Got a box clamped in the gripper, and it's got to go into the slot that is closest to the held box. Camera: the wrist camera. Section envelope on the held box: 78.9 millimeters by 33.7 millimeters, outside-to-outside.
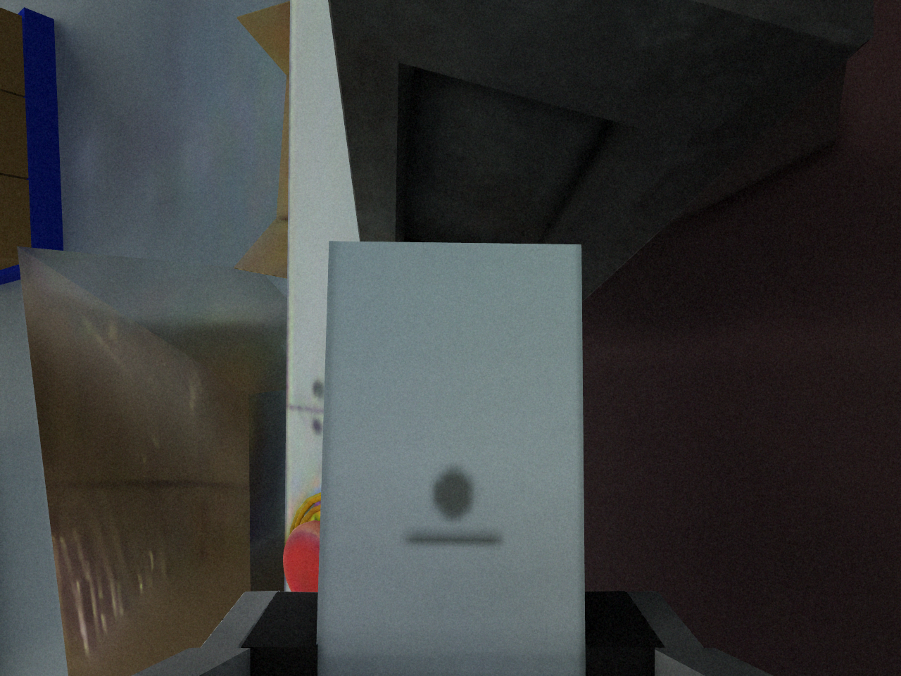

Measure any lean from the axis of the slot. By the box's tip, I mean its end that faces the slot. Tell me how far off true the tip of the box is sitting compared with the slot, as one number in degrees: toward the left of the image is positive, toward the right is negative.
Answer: 13°

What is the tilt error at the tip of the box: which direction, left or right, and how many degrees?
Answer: Left, 13°

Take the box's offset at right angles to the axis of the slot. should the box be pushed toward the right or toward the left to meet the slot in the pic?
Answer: toward the right

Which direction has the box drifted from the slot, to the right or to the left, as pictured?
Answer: It has drifted to the left.

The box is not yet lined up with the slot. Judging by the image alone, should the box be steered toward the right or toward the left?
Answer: Toward the right

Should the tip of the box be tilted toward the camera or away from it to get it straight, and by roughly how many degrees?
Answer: Away from the camera, 11°

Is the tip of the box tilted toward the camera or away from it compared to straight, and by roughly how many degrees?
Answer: Toward the camera, 11°

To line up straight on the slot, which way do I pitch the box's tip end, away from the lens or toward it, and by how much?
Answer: Away from the lens, 11°

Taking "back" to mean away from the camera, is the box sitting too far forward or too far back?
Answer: too far forward

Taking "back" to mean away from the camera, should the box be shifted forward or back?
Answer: back
